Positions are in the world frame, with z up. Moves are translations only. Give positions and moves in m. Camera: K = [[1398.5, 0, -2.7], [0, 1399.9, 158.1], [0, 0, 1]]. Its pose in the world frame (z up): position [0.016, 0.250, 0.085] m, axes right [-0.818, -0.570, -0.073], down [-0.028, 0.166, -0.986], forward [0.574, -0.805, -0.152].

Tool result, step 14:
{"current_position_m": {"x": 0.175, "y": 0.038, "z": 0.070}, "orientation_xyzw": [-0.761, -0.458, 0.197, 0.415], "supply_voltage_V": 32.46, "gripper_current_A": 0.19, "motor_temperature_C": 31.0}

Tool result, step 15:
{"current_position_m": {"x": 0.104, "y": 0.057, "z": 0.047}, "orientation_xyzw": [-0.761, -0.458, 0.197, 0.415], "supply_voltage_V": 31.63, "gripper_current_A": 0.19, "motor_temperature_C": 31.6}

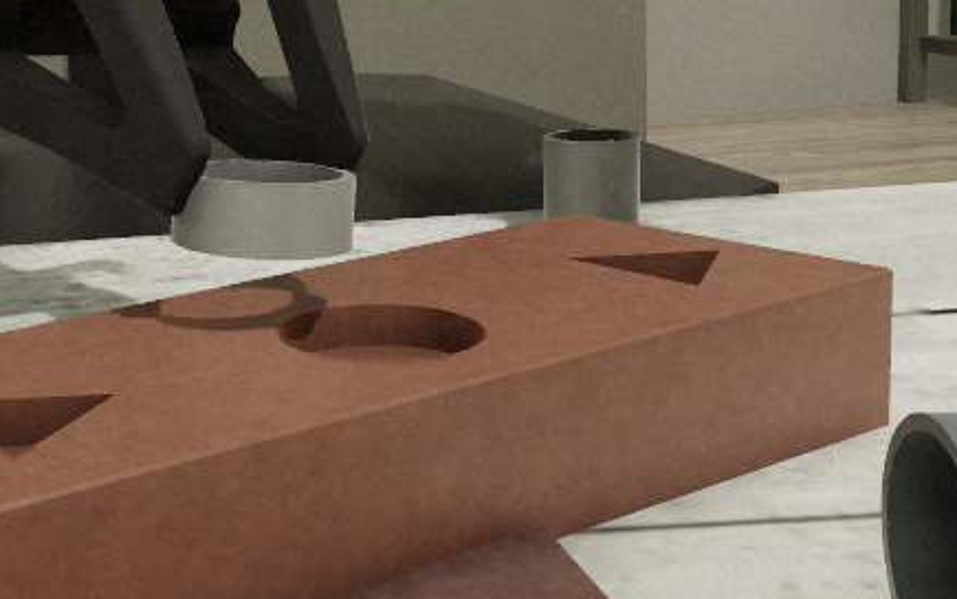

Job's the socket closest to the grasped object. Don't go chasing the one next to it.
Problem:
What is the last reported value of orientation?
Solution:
[-0.761, -0.458, 0.197, 0.415]
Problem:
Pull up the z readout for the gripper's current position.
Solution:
0.047 m
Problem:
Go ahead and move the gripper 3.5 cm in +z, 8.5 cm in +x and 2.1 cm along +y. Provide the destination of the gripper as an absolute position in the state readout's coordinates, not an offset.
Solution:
{"x": 0.189, "y": 0.078, "z": 0.082}
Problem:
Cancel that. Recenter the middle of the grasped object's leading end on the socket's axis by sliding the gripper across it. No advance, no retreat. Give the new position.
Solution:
{"x": 0.085, "y": 0.060, "z": 0.047}
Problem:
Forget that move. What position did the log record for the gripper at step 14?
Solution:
{"x": 0.175, "y": 0.038, "z": 0.070}
